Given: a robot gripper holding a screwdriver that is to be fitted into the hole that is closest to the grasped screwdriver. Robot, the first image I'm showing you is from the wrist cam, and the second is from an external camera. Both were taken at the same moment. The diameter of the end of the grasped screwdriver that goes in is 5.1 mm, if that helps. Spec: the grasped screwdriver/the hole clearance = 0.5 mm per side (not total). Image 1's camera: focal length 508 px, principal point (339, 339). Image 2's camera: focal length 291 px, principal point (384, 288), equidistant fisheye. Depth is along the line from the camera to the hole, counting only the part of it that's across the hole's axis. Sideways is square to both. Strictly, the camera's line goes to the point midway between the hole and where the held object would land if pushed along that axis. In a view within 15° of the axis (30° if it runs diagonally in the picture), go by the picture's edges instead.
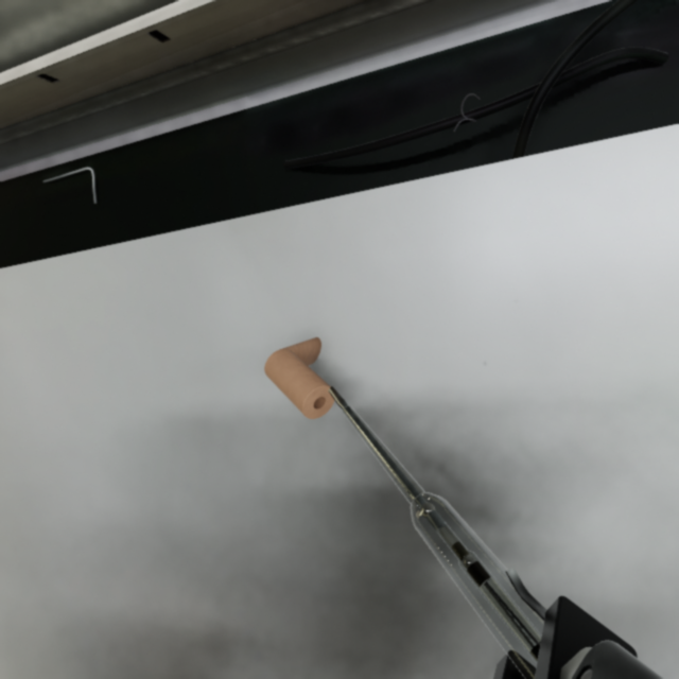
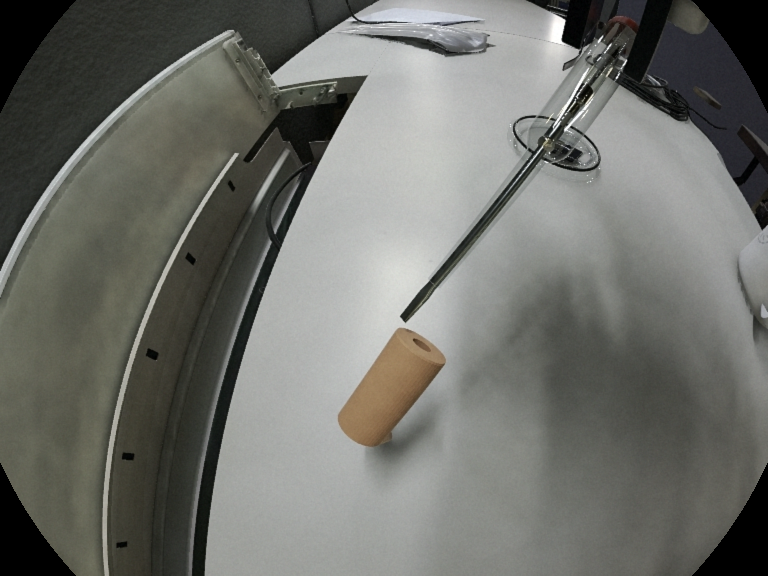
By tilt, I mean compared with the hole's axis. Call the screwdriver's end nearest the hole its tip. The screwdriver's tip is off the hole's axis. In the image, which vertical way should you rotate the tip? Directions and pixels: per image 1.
Down
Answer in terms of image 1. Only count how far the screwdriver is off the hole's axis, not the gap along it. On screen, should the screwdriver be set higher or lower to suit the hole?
lower
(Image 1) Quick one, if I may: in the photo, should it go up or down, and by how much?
Down, 7 mm
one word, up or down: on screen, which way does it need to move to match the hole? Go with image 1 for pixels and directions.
down
